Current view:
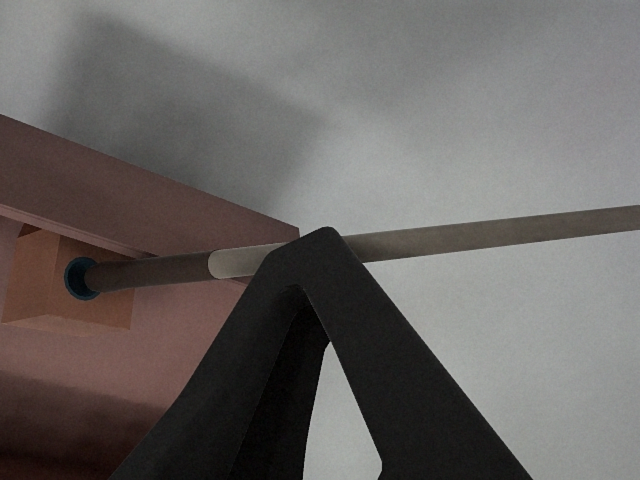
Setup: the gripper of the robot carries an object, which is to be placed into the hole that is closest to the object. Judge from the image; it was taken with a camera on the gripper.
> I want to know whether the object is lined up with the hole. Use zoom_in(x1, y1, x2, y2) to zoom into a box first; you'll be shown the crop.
zoom_in(20, 220, 160, 360)
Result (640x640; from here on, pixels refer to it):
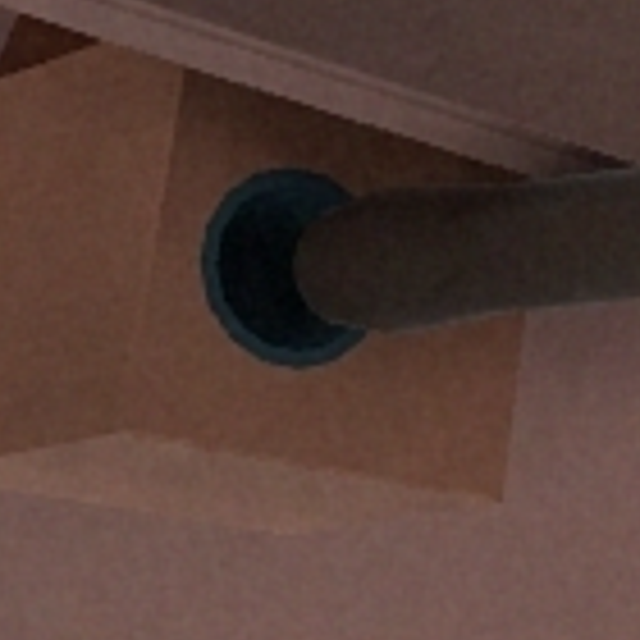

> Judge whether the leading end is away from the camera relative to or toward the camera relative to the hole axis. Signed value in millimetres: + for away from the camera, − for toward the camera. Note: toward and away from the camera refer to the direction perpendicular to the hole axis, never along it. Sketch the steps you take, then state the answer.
Leading end at (347, 266), hole at (295, 267)
Gap along the axis ≈ 0.6 mm
Pushed straight in, it lands at (341, 267)
Its miss has a component of 44.3 px away from the camera
Scale that way ≈ 15.85 px/mm
Offset = 44.3 / 15.85 = 2.8 mm
So: 2.8

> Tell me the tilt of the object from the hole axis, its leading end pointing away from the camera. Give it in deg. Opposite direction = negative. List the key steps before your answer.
If it were straight, the object would be seen about 34° from end-on
It's seen about 33° from end-on
Its back end leans 34 - 33 = 1° toward the camera, so its leading end points away from the camera
So: 1
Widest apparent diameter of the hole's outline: 168 px
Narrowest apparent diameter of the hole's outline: 150 px
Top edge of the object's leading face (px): (334, 203)
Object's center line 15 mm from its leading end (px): (509, 248)
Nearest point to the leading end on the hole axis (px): (301, 266)
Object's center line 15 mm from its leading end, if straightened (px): (508, 226)
